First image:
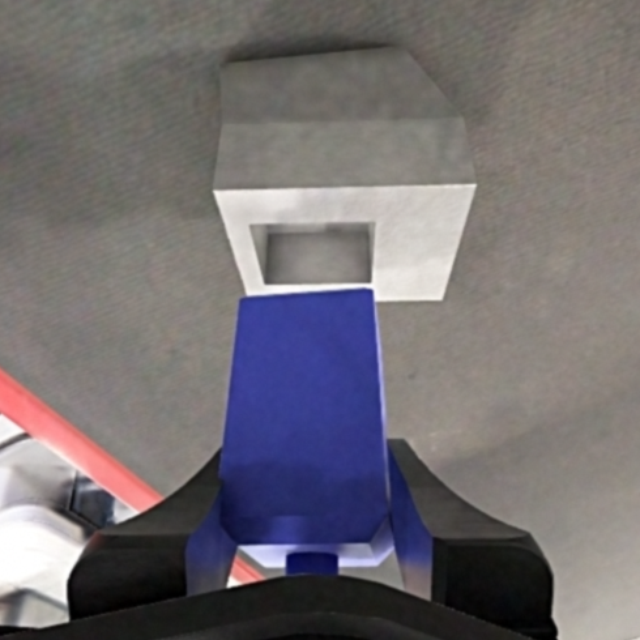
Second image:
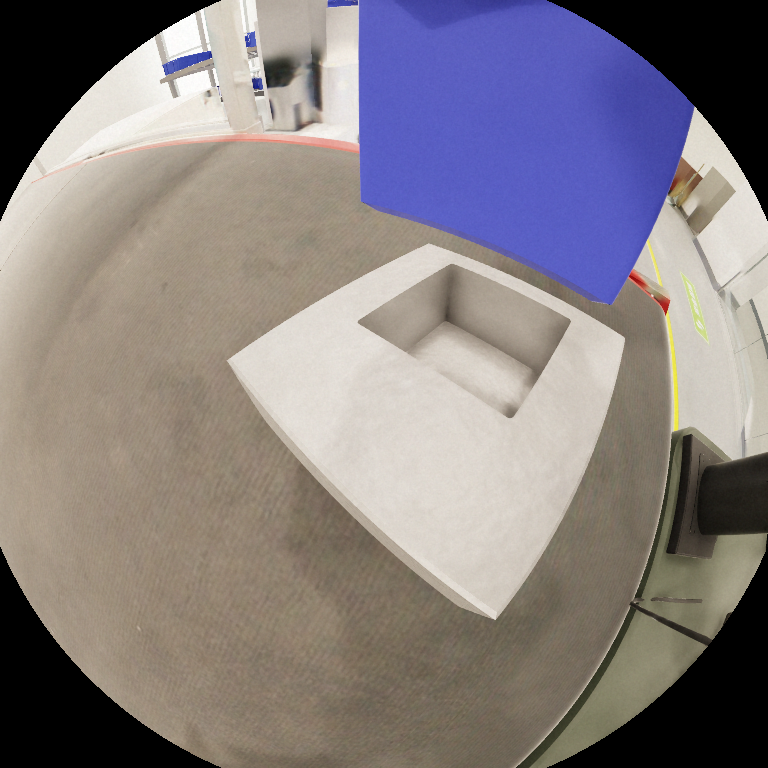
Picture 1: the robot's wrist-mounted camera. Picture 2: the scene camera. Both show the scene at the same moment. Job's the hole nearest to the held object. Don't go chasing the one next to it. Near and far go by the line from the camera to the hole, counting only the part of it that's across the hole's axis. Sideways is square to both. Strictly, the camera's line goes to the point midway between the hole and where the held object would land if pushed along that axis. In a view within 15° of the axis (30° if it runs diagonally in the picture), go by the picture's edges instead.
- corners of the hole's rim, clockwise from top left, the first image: (248, 224), (375, 221), (371, 283), (264, 285)
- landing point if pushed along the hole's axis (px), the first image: (315, 249)
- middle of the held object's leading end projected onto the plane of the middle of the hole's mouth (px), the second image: (488, 326)
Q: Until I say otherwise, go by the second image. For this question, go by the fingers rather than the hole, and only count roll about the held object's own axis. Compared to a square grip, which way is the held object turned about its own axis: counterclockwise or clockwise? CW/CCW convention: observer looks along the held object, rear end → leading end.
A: counterclockwise
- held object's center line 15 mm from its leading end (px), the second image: (527, 152)
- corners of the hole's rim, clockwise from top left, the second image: (355, 322), (451, 263), (571, 320), (511, 420)
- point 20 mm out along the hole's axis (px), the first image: (314, 300)
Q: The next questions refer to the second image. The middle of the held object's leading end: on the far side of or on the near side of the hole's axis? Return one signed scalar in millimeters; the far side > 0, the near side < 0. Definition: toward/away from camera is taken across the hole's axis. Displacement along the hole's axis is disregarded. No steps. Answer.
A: -2.3
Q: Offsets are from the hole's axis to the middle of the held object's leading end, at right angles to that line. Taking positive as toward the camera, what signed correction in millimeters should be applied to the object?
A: -2.3 mm
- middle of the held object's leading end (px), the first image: (315, 322)
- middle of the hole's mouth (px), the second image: (475, 318)
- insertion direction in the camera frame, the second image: [0.05, 0.63, 0.78]
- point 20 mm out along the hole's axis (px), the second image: (487, 254)
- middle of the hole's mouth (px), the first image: (315, 256)
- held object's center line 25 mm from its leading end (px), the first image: (314, 387)
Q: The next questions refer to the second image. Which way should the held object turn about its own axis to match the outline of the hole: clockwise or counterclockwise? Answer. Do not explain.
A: clockwise
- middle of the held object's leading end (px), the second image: (512, 216)
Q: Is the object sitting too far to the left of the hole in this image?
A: No
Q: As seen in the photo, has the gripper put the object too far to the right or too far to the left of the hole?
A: It has put it too far to the right.
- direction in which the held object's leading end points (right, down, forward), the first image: [0.01, -0.77, 0.64]
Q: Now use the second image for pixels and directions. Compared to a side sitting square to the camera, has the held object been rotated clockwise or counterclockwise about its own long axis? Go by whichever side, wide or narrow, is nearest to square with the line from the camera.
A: clockwise
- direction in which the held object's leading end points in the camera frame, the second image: [-0.01, 0.58, 0.82]
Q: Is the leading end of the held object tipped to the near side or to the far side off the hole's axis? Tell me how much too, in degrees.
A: 2° to the far side
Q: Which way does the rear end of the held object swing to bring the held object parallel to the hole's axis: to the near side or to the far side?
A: far side
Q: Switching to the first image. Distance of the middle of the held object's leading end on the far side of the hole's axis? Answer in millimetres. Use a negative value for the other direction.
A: -4.8
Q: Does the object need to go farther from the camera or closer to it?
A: Farther from the camera, by 4.8 mm.
